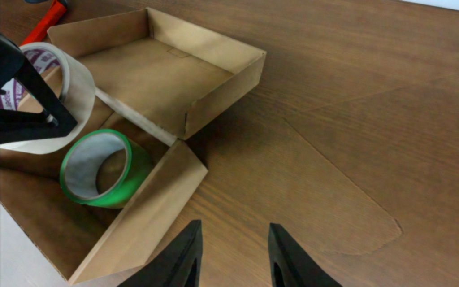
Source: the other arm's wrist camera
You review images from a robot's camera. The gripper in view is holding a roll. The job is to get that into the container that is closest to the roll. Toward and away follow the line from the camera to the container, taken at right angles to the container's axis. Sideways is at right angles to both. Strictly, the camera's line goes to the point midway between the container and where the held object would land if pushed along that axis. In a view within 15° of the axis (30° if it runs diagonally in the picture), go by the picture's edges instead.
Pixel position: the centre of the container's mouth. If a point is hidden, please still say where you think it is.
(63, 148)
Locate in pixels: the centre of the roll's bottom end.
(51, 104)
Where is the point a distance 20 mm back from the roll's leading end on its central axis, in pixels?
(27, 94)
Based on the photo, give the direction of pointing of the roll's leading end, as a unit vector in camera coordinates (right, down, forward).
[0.20, 0.22, 0.96]
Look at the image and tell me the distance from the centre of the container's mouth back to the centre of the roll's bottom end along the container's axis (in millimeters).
25.1 mm
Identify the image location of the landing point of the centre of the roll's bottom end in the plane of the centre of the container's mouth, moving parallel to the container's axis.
(74, 118)
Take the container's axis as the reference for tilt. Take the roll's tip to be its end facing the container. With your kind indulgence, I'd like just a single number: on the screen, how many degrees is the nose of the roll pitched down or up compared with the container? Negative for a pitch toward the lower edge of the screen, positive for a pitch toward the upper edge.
+10°
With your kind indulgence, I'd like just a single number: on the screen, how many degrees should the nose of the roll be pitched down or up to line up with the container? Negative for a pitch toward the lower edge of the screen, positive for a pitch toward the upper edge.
-10°
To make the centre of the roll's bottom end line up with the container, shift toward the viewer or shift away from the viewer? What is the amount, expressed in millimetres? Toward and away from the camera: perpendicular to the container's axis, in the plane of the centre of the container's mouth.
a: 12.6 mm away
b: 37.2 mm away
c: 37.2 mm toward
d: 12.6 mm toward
d
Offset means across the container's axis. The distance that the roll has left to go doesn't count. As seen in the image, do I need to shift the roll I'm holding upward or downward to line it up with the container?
downward
